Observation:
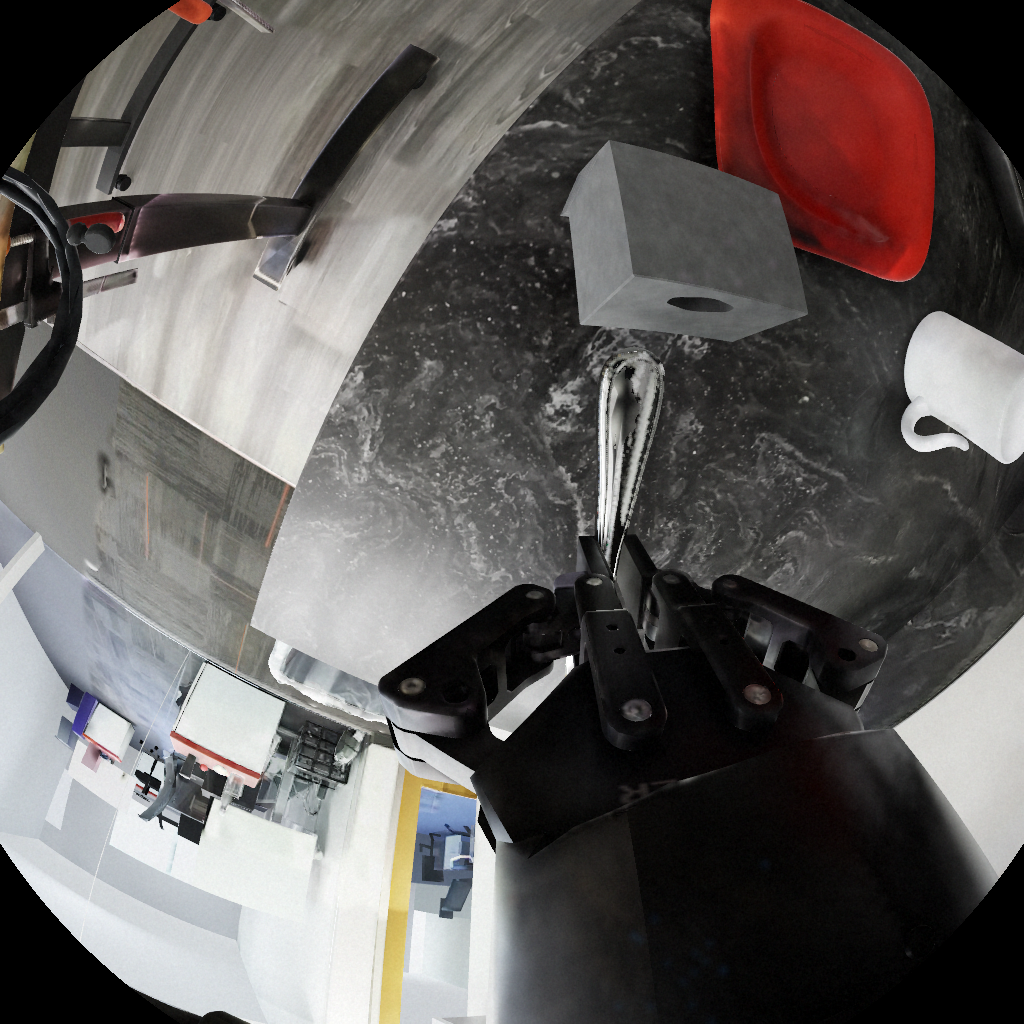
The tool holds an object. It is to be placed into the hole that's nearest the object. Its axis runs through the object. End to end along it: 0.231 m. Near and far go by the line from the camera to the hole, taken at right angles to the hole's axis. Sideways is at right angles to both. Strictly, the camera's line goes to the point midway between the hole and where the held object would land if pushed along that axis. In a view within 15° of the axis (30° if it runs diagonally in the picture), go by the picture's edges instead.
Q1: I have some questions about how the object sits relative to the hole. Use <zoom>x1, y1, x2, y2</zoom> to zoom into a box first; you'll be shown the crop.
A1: <zoom>450, 270, 790, 610</zoom>
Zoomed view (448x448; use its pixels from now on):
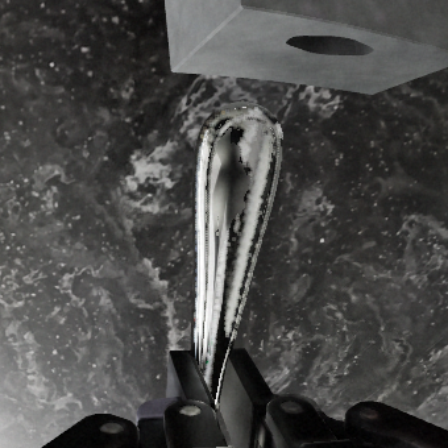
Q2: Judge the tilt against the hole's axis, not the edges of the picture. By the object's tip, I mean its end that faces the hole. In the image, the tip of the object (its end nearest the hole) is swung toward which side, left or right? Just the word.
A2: right
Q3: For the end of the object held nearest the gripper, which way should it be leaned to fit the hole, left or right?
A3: right
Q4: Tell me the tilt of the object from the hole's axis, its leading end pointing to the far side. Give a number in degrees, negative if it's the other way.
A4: -30
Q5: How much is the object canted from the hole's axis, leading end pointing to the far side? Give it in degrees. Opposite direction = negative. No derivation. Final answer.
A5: -30
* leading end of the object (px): [245, 102]
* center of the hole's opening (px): [331, 45]
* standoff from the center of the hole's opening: 14 mm
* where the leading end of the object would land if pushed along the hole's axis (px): [238, 44]
